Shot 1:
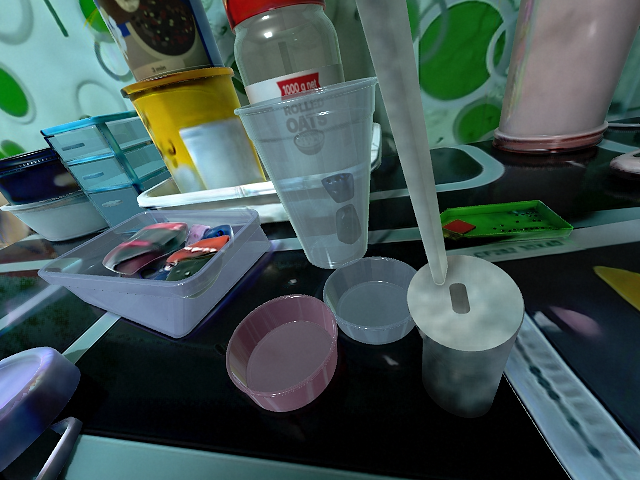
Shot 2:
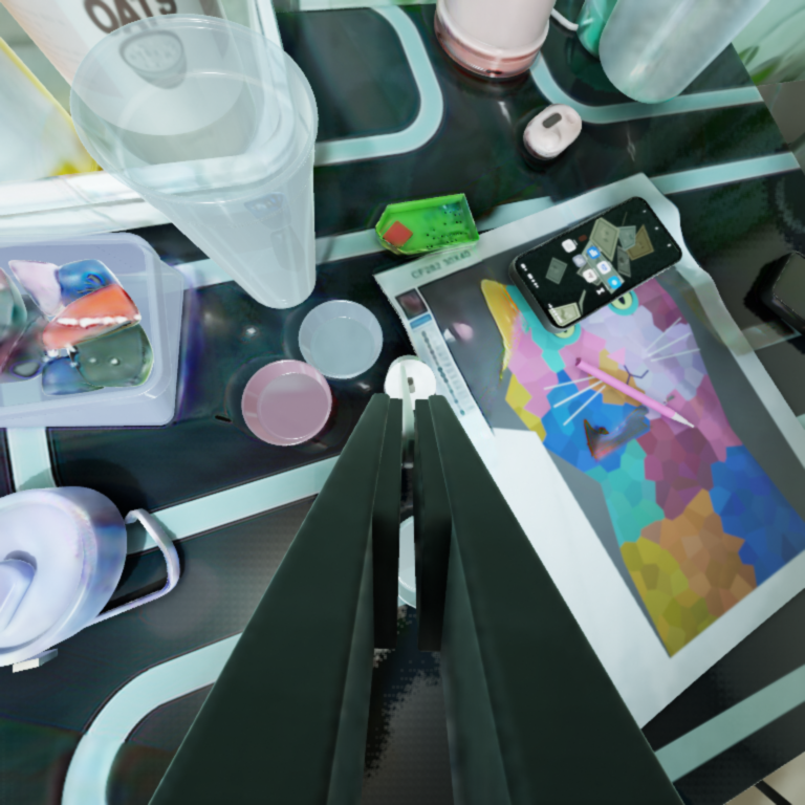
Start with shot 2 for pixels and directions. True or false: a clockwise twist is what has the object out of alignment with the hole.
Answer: True

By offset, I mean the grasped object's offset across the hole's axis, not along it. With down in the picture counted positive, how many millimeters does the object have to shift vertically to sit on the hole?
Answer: 7 mm

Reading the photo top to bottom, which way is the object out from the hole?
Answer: Toward the top

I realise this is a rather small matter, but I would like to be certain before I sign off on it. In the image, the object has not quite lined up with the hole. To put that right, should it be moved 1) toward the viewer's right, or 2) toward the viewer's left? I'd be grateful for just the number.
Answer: 1

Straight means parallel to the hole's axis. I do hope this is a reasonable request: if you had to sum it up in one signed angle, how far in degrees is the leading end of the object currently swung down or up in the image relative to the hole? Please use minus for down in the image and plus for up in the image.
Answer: +3°

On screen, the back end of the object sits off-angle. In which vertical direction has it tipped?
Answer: Down

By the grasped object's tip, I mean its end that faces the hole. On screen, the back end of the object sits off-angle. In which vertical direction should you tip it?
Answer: Up

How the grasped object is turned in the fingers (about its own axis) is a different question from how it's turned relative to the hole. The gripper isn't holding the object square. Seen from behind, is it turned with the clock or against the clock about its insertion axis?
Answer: It's turned with the clock.

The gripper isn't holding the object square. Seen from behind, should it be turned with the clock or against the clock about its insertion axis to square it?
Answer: It should be turned against the clock.

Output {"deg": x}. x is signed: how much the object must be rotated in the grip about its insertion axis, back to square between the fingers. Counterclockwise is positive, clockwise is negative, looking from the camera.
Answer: {"deg": 7}
